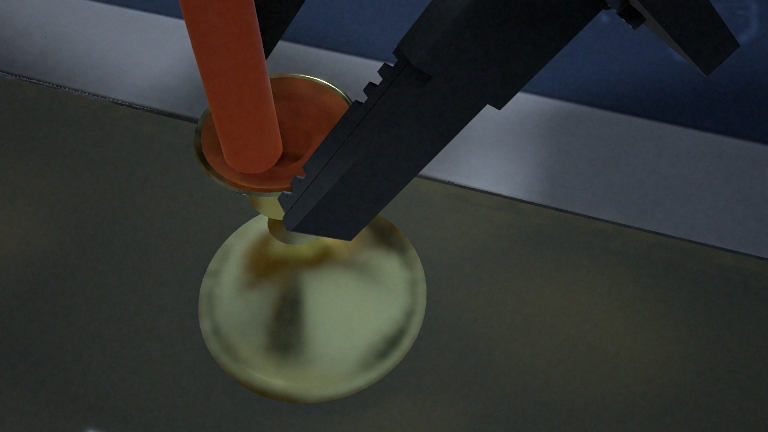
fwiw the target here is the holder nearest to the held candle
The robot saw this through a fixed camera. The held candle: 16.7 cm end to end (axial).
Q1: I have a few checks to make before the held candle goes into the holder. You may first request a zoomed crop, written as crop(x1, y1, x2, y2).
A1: crop(0, 0, 390, 390)
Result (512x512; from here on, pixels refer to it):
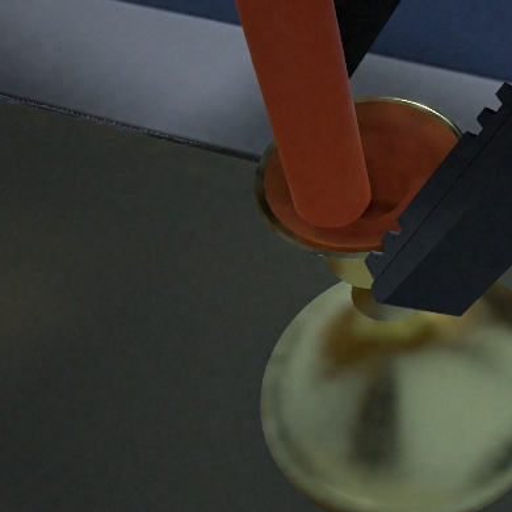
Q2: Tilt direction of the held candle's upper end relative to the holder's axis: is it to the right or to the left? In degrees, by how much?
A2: Right, 1 deg
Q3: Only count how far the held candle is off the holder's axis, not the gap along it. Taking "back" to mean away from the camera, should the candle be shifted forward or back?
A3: back
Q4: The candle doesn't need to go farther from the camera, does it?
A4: Yes, it does.
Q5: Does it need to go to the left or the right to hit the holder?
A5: right
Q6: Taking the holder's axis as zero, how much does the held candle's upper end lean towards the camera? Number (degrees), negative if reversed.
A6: -2
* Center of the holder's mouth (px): (364, 168)
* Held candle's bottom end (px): (333, 202)
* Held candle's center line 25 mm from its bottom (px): (300, 67)
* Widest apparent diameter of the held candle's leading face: 77 px
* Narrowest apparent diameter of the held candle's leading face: 53 px
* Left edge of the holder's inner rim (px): (267, 189)
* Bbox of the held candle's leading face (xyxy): [295, 176, 371, 230]
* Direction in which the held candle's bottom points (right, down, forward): [0.02, 0.63, 0.78]
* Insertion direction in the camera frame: [0.02, 0.59, 0.81]
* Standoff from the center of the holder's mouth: 1 mm
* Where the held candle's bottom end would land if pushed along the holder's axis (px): (335, 208)
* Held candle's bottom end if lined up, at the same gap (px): (363, 162)
